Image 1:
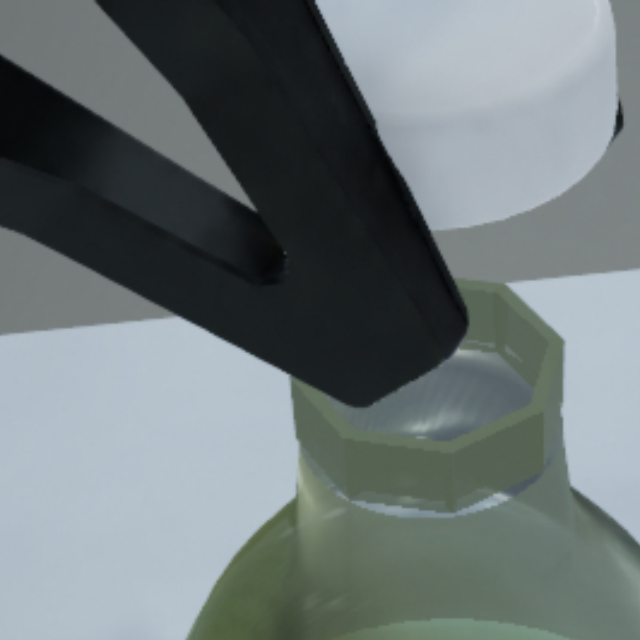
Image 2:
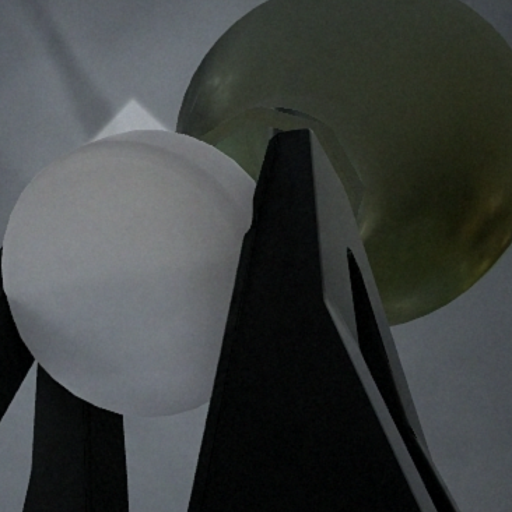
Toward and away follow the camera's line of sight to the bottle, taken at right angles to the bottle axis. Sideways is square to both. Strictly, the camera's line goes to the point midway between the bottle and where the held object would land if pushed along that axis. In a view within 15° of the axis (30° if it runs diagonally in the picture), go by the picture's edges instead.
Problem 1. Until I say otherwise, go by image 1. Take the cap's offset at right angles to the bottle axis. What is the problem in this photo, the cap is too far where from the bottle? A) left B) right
B
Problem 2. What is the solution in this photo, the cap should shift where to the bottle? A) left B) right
A
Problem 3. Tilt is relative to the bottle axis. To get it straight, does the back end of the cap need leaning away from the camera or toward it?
Toward the camera
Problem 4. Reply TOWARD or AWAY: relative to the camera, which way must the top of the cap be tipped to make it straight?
TOWARD
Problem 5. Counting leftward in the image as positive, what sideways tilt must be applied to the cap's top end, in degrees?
-2.9°
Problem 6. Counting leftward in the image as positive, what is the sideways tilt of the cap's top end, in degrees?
2.9°
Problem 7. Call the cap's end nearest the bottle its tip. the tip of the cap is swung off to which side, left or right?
right
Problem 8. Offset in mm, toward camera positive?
-7 mm
